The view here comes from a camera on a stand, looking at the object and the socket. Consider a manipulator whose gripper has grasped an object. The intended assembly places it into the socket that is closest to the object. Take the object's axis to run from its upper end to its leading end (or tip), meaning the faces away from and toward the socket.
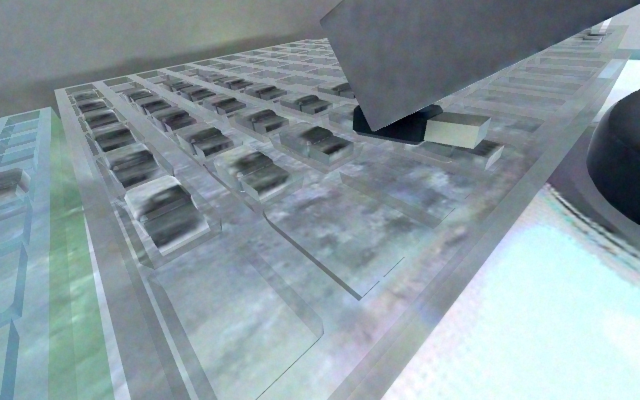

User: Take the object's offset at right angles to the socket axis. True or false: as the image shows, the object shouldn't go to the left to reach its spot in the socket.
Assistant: False
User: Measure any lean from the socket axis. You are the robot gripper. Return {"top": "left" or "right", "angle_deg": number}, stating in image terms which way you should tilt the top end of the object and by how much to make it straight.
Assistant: {"top": "left", "angle_deg": 2}
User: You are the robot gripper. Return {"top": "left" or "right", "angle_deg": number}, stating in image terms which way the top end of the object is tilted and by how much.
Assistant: {"top": "right", "angle_deg": 2}
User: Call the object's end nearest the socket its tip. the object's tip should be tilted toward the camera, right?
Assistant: no
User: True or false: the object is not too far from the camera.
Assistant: True
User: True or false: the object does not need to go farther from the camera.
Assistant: False
